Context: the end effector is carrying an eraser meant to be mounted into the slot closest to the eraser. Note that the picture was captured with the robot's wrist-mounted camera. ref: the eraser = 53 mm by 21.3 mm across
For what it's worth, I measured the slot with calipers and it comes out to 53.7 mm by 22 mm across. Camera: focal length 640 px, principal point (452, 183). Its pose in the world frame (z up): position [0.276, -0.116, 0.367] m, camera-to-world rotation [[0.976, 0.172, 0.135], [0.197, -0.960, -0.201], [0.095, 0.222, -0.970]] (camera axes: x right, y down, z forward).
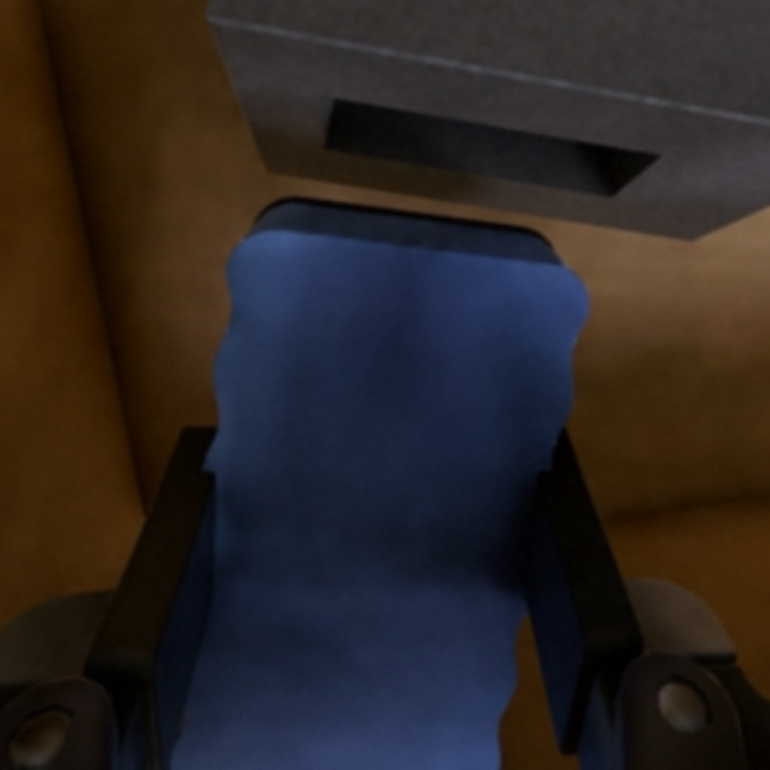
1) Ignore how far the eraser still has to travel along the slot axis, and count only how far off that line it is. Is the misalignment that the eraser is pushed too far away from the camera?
No
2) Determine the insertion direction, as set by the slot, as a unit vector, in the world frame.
[0.00, 0.86, -0.52]
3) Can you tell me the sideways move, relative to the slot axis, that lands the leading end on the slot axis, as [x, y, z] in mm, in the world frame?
[9.3, -1.1, -1.8]
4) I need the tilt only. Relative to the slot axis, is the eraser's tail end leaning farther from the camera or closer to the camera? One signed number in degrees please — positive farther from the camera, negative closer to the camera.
27.7
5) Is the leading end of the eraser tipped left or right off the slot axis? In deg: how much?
Right, 1.8°
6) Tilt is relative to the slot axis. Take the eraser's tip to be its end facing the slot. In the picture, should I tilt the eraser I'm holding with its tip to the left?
Yes
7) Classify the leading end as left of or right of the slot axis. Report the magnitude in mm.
Left, 8.9 mm
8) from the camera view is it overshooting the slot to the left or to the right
to the left
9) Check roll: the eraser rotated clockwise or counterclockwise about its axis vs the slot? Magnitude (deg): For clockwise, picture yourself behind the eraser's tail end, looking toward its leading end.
Clockwise, 1.4°
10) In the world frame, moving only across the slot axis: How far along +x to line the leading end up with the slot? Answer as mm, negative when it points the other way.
9.3
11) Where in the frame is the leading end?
(417, 225)
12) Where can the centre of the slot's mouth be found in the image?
(483, 152)
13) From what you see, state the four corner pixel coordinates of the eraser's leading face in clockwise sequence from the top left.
(276, 192), (545, 228), (581, 263), (250, 221)
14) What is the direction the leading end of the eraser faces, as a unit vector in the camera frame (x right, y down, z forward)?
[0.16, -0.98, -0.15]
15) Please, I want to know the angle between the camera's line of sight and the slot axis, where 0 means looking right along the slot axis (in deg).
67.7°
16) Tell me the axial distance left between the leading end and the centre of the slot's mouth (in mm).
14.8 mm
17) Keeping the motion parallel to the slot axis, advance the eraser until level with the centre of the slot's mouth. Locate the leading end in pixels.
(430, 137)
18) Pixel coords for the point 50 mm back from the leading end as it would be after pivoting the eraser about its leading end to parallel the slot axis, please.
(364, 598)
